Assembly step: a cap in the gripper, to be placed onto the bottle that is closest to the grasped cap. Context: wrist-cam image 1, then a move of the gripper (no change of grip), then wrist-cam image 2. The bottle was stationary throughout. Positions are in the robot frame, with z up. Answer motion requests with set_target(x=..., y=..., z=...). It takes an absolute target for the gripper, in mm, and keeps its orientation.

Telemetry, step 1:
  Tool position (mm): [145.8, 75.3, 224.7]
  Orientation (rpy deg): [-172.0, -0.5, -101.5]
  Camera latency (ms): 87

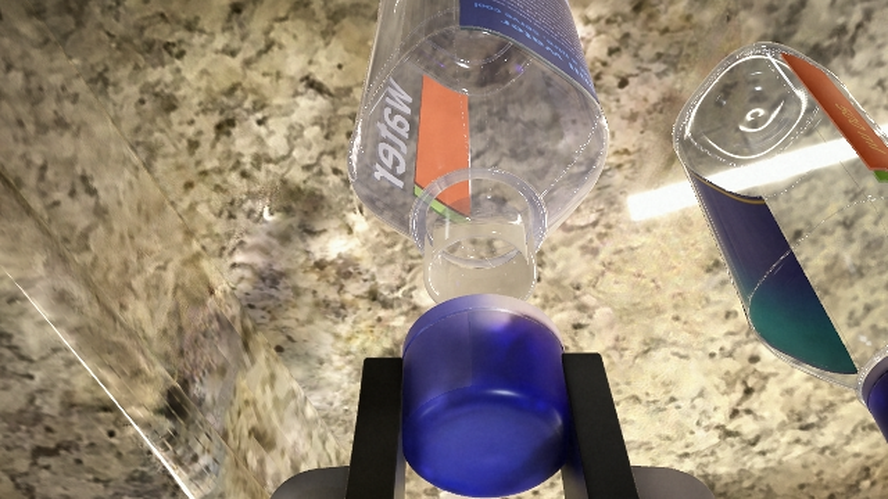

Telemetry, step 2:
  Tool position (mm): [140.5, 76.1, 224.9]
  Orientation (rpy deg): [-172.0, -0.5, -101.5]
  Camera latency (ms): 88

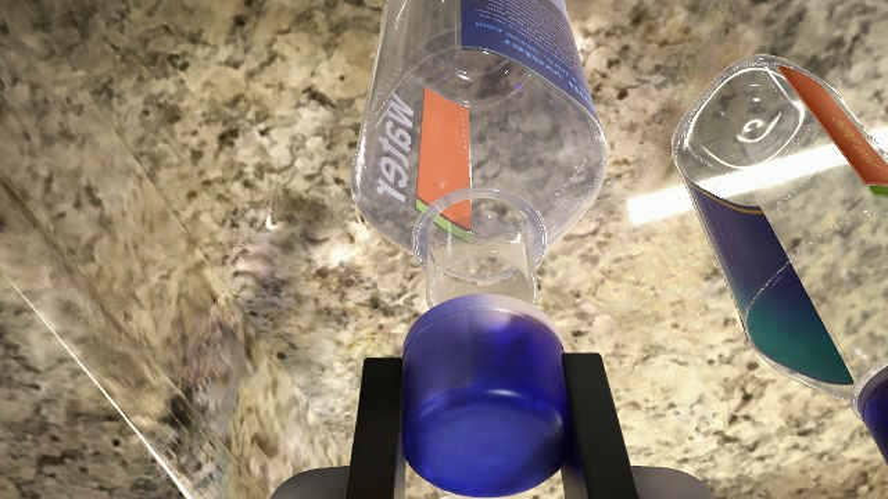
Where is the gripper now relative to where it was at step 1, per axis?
[-5.3, 0.8, 0.2]

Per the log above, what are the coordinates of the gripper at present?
[140.5, 76.1, 224.9]

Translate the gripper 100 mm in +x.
set_target(x=240.5, y=76.1, z=224.9)

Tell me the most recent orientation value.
[-172.0, -0.5, -101.5]
